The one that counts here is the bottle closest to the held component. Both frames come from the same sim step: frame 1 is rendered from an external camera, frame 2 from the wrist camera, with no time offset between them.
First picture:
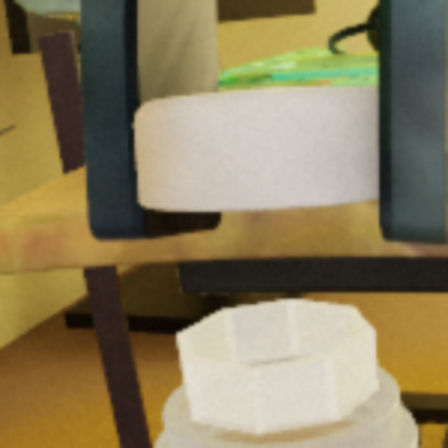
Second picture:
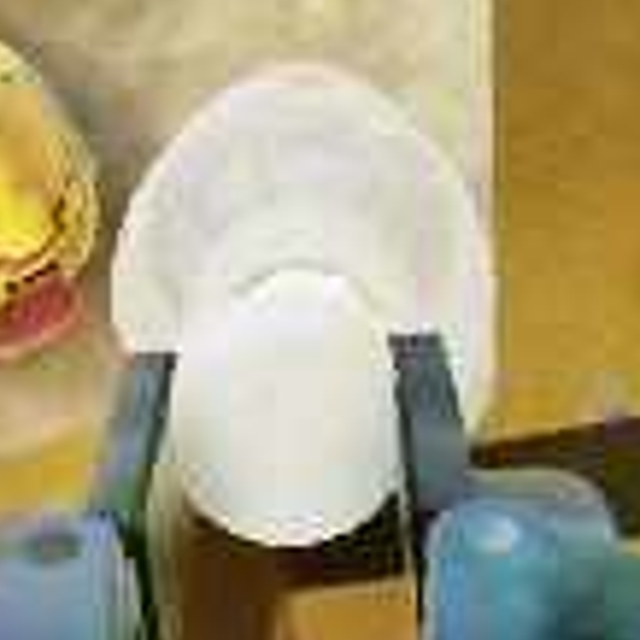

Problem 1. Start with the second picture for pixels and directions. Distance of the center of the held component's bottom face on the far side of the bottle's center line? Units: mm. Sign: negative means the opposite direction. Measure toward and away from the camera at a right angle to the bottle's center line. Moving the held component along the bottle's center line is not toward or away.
0.2

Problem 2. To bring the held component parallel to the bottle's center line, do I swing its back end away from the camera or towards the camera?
Towards

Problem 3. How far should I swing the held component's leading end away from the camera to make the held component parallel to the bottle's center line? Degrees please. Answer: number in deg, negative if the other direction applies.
5.3

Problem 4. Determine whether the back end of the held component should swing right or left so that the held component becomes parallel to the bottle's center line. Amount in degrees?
0.2 degrees right

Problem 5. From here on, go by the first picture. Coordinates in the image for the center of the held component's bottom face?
[273, 192]

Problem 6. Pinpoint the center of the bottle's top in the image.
[273, 331]

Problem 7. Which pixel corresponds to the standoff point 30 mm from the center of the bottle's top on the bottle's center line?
[242, 66]

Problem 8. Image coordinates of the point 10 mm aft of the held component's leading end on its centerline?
[267, 99]

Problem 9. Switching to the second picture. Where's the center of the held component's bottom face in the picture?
[287, 401]

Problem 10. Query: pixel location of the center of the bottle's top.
[301, 362]

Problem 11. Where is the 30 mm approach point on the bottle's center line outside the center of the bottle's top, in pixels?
[302, 439]

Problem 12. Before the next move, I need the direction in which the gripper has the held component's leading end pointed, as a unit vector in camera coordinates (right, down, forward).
[0.05, -0.23, 0.97]

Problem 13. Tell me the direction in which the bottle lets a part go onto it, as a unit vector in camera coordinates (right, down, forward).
[0.05, -0.14, 0.99]

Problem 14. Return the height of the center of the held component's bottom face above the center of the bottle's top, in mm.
16.2

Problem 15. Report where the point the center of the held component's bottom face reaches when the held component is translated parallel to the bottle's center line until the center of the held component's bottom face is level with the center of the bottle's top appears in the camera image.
[288, 363]

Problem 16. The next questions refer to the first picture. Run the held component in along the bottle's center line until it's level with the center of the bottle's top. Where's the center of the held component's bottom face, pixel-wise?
[288, 332]

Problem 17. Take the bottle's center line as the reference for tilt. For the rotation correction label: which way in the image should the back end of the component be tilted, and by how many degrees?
Left, 2.5°

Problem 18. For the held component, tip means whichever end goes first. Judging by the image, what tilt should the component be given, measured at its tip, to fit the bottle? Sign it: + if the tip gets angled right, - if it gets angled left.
2.5°
